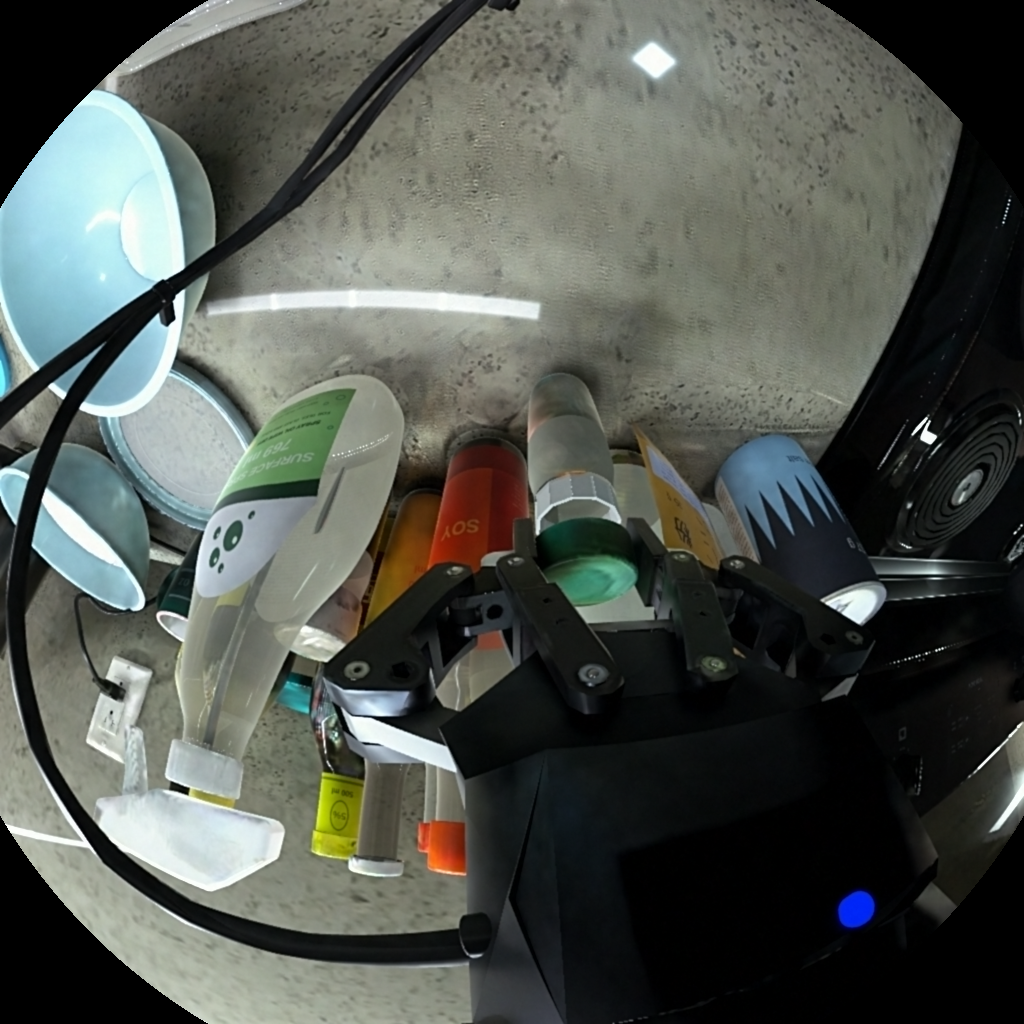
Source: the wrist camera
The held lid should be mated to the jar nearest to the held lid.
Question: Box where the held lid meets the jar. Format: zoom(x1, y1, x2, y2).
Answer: zoom(470, 430, 640, 600)
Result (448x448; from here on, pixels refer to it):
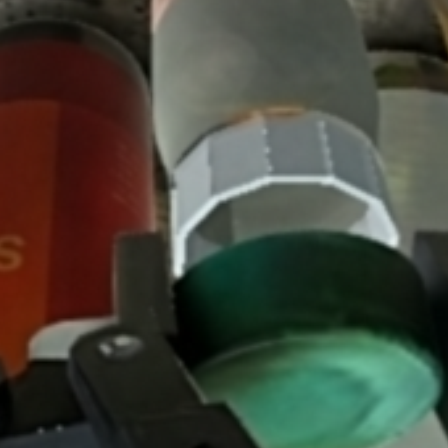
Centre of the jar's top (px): (285, 255)
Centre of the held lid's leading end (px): (291, 309)
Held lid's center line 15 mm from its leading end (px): (302, 393)
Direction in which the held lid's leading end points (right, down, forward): [-0.01, -0.77, 0.63]
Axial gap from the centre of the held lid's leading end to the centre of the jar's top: 11.6 mm
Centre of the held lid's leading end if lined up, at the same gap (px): (293, 311)
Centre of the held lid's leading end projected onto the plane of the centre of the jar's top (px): (284, 252)
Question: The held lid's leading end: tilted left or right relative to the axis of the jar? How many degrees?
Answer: 0°
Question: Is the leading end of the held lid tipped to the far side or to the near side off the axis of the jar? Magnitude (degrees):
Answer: Near side, 4°
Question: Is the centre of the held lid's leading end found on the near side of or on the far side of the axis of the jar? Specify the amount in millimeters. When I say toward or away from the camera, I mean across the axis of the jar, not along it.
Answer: Near side, 0.6 mm
